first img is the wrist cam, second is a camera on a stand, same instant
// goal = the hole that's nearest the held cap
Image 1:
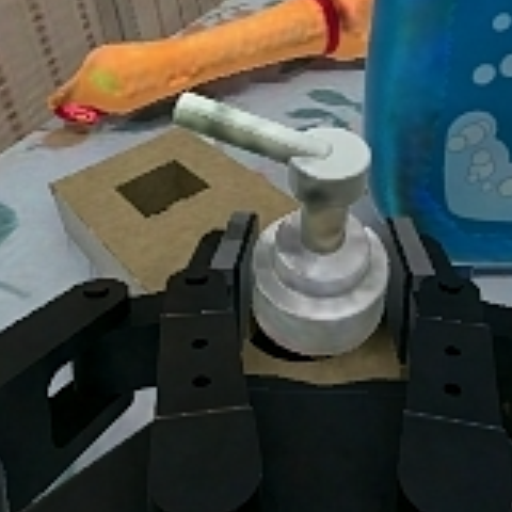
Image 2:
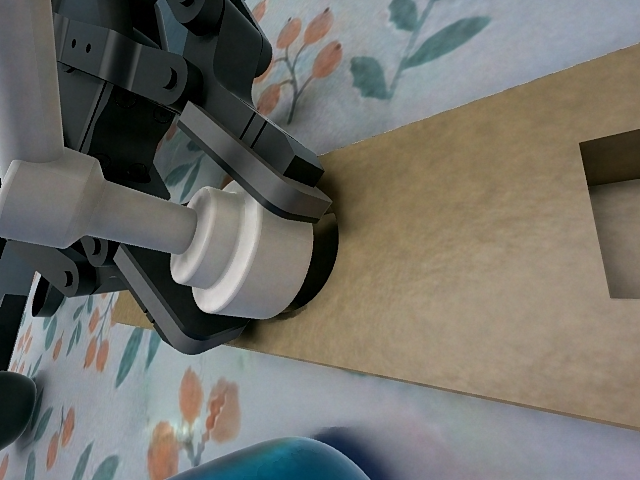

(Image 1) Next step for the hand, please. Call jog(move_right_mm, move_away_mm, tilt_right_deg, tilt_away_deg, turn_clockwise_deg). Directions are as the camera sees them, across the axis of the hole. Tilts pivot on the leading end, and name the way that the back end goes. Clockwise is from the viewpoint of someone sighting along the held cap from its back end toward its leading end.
jog(-3.5, 0.1, -5, 8, 0)
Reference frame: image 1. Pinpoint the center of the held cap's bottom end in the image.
[317, 296]
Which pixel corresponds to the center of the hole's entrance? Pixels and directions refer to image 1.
[305, 305]
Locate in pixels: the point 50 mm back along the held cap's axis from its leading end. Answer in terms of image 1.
[329, 160]
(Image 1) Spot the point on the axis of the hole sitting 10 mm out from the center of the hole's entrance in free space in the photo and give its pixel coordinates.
[303, 279]
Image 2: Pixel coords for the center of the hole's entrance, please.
[286, 248]
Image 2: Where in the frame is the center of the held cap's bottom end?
[273, 255]
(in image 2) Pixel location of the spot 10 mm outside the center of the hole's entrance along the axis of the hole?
[261, 239]
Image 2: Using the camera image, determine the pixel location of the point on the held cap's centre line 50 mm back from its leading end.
[38, 192]
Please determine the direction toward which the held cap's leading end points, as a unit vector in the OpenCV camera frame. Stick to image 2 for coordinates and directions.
[0.72, 0.26, 0.65]
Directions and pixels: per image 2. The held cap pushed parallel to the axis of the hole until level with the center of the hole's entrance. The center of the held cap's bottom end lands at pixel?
[280, 257]
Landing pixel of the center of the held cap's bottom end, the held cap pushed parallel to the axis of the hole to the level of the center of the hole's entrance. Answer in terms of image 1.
[317, 304]
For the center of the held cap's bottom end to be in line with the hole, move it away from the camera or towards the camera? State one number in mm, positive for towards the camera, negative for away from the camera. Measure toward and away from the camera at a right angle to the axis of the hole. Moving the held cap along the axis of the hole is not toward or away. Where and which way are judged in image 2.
1
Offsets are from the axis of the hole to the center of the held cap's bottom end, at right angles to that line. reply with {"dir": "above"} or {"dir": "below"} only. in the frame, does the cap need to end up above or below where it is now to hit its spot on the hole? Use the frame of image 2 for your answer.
{"dir": "above"}
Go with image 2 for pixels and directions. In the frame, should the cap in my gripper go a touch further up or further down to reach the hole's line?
up
